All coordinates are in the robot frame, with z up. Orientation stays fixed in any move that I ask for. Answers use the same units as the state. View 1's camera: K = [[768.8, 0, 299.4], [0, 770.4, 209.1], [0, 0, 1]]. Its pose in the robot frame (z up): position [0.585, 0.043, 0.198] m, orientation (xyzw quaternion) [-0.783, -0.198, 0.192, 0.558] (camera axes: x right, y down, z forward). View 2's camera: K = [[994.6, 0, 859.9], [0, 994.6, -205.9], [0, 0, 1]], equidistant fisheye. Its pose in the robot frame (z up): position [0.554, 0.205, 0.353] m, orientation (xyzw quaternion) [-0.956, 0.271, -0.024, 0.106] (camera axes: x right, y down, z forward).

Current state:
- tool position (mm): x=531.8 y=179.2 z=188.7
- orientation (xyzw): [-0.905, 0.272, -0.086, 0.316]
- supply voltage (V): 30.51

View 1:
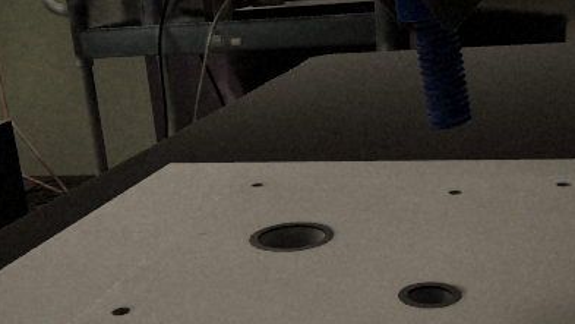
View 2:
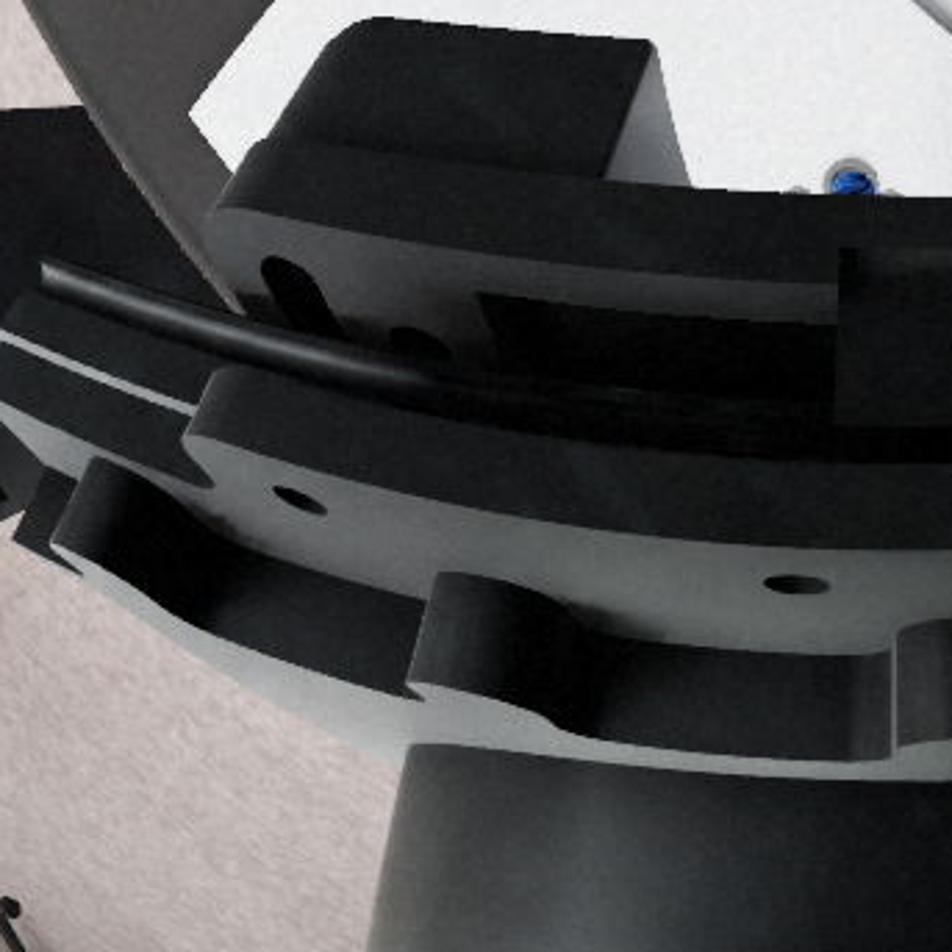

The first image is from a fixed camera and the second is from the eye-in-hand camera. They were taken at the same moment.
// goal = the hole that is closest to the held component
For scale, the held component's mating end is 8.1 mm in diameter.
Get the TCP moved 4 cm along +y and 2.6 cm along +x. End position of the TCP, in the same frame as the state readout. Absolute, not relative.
x=557.8 y=219.2 z=188.7
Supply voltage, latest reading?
30.51 V
